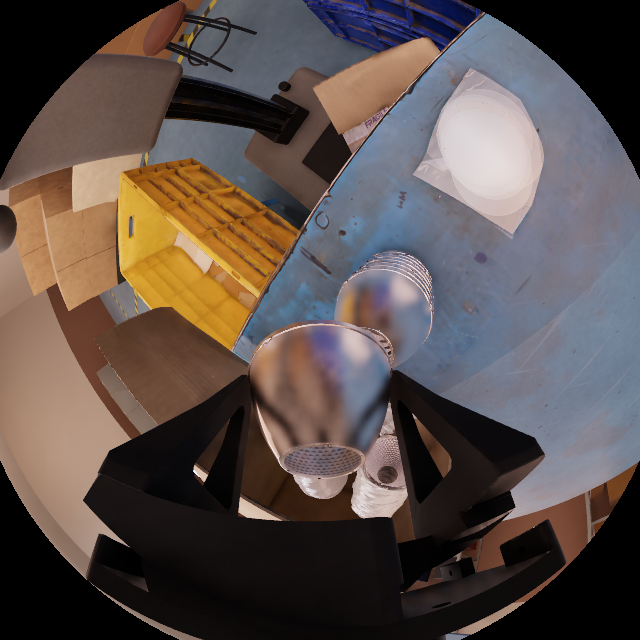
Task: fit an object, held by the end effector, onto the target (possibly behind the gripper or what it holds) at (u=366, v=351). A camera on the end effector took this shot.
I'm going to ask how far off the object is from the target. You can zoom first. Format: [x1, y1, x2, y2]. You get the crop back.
[190, 220, 480, 510]
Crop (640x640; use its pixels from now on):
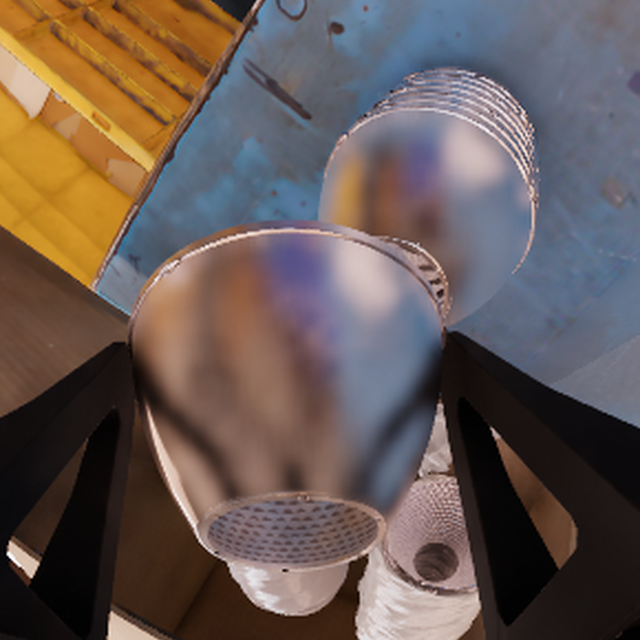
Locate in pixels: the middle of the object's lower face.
(287, 355)
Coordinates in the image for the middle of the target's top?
(388, 290)
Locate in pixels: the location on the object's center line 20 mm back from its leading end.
(289, 426)
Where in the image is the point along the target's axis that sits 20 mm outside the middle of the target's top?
(363, 341)
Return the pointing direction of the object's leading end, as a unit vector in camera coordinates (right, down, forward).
[-0.02, -0.51, 0.86]
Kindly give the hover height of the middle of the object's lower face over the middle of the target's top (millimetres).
28.4
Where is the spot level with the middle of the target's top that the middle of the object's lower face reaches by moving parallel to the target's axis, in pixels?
(332, 285)
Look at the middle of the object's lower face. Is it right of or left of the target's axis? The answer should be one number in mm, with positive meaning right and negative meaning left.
-13.3
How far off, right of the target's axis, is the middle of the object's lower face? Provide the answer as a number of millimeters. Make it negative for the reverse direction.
-13.3
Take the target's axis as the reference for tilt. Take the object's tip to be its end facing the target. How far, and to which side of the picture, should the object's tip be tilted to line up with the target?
25° to the right
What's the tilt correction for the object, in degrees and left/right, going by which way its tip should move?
25° right
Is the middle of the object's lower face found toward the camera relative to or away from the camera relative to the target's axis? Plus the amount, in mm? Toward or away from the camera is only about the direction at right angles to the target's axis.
7.5 mm away
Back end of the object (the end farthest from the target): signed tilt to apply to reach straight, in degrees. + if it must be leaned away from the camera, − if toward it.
10°
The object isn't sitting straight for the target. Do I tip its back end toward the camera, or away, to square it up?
Away
